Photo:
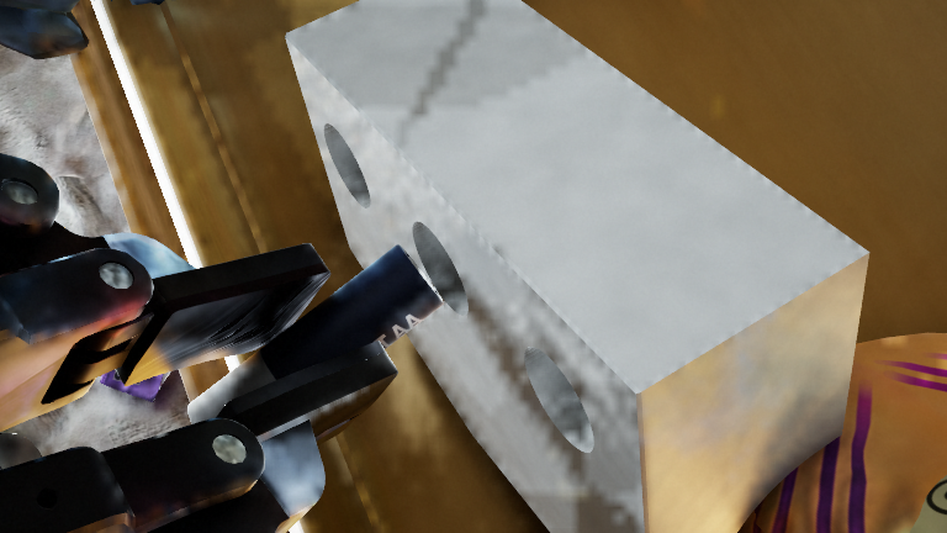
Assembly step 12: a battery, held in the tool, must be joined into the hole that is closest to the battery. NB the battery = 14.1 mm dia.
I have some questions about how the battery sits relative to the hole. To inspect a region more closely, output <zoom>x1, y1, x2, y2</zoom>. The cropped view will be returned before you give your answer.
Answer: <zoom>250, 110, 550, 410</zoom>
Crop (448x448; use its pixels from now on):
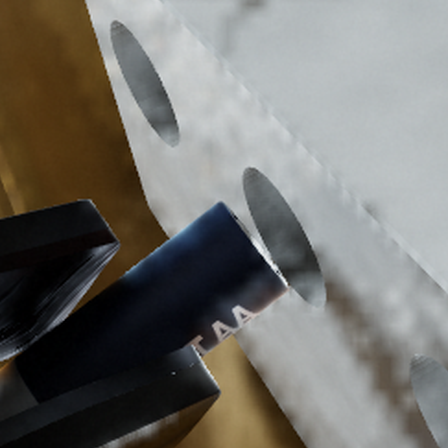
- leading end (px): [257, 243]
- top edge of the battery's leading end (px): [223, 198]
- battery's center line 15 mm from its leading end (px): [161, 316]
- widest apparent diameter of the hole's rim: 159 px
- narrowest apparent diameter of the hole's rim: 41 px
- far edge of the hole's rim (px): [265, 246]
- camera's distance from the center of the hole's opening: 21.1 cm
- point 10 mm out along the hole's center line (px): [214, 274]
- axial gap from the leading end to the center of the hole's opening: 3.8 mm
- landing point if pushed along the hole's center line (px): [283, 229]
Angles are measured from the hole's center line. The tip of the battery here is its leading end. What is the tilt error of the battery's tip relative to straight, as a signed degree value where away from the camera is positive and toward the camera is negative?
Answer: -16°
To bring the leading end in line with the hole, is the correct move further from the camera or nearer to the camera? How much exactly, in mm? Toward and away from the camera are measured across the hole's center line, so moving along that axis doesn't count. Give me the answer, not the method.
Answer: 2.1 mm further
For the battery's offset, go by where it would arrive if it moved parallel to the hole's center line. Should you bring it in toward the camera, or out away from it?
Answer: Out away from it
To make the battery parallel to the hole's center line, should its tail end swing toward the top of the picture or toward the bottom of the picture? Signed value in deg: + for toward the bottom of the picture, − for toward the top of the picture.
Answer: -9
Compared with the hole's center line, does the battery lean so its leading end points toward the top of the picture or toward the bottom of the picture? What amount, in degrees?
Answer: 9° up
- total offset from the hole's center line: 2.3 mm
